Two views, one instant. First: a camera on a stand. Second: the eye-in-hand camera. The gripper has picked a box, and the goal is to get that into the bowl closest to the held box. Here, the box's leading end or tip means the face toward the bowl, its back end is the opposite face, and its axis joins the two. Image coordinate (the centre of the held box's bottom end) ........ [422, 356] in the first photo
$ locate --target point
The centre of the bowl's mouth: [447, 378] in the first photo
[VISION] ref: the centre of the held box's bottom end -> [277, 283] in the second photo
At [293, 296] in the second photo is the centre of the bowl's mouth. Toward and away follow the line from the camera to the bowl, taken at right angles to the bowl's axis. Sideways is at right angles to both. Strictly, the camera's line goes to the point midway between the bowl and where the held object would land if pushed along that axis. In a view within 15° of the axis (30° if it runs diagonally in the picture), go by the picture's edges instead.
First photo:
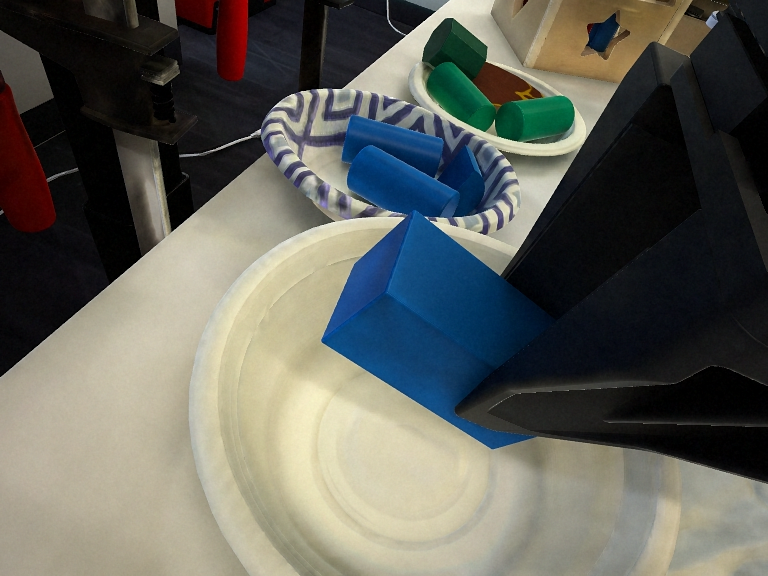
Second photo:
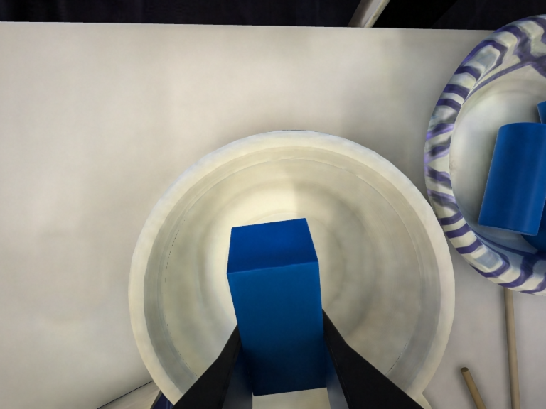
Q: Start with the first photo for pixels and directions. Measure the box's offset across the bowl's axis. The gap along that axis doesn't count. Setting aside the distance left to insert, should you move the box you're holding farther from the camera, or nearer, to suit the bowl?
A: Farther

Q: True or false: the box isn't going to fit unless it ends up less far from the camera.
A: False

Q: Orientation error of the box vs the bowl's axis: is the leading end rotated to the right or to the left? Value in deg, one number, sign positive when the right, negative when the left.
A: -24

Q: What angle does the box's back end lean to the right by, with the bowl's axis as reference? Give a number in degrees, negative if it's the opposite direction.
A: +24
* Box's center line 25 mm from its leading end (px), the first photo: [484, 322]
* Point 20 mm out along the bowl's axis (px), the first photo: [468, 344]
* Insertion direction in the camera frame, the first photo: [-0.21, 0.64, 0.74]
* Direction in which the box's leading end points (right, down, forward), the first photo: [-0.57, 0.44, 0.70]
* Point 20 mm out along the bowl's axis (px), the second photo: [296, 311]
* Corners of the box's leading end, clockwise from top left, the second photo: [231, 226], [306, 217], [315, 330], [253, 338]
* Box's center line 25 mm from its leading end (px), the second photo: [281, 328]
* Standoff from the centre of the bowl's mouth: 16 mm
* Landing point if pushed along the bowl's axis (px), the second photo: [276, 274]
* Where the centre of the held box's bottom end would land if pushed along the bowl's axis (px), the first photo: [409, 383]

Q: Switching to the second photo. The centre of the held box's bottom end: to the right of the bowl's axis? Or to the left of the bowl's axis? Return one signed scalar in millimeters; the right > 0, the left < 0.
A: -6
